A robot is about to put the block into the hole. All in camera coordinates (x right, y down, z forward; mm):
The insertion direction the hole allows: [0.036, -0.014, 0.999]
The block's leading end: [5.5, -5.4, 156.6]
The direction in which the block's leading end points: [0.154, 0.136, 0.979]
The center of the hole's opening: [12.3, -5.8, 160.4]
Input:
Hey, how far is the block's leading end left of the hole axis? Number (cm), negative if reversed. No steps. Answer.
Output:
0.67
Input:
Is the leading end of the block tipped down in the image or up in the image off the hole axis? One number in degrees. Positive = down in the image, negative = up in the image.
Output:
9
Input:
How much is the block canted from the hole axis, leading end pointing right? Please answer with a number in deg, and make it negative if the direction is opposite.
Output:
7
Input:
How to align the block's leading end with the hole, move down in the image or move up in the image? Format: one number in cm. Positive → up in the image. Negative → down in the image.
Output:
0.04
